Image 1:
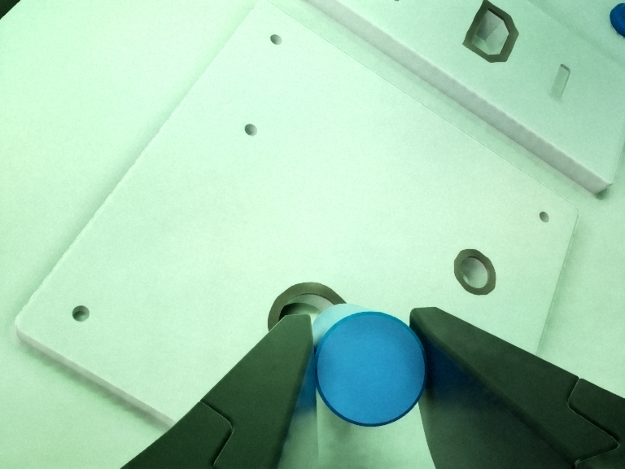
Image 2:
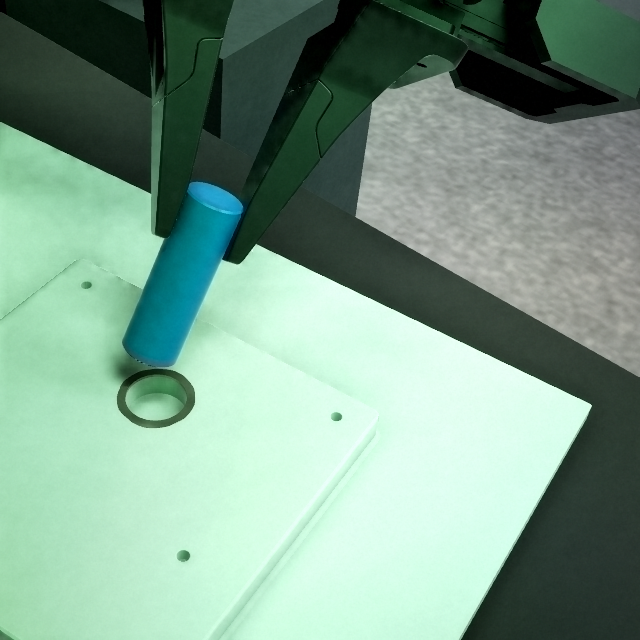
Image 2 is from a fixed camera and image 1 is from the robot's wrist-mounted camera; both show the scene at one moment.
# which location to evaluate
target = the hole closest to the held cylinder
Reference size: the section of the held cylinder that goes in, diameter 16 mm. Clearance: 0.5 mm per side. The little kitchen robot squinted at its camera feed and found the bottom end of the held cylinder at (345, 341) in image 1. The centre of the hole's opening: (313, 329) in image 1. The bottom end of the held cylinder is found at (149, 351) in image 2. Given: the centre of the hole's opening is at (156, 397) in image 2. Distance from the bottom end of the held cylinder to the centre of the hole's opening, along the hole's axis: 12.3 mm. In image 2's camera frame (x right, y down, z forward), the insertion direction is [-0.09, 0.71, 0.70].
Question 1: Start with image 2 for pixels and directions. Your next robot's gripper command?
Tilt the held cylinder's back end 21.4 deg left and 14.7 deg closer to the camera, pivoting on its leading end. Shift the held cylinder 1.6 mm right and 6.0 mm closer to the camera. Then push it straight in.
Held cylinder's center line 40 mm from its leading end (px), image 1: (364, 360)
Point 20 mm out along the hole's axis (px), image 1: (346, 305)
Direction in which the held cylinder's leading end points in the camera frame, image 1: [-0.02, 0.08, 1.00]
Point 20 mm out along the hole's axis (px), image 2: (155, 347)
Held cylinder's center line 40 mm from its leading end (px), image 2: (202, 228)
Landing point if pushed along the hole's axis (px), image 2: (150, 381)
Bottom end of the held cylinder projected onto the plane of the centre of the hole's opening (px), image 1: (325, 353)

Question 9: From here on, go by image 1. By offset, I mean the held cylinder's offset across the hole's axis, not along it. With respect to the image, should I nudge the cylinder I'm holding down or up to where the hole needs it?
up

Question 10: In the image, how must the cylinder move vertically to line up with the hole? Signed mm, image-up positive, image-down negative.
+5.5 mm
